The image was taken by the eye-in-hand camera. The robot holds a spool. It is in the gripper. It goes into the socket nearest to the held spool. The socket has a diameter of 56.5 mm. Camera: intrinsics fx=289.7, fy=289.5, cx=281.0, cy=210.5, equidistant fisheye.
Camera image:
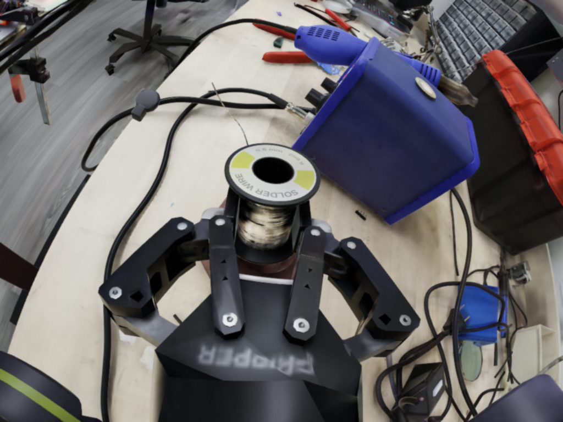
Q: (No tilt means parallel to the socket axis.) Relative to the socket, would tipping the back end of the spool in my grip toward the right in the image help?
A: Yes

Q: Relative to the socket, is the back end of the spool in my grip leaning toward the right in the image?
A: No

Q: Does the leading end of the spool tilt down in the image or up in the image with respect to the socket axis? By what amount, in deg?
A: down, 17°

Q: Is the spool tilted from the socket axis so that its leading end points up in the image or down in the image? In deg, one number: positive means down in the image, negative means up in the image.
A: +17

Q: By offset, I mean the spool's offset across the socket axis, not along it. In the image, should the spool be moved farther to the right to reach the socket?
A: Yes

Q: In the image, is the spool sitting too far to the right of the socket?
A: No
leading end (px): [262, 231]
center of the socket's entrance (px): [265, 235]
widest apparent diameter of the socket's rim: 76 px
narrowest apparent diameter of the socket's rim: 66 px
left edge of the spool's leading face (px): [222, 231]
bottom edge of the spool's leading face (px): [263, 265]
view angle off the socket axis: 30°
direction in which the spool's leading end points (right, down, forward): [-0.15, 0.68, 0.71]
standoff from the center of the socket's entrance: 11.1 mm
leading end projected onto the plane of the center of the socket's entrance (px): [257, 236]
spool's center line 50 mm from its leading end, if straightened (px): [294, 198]
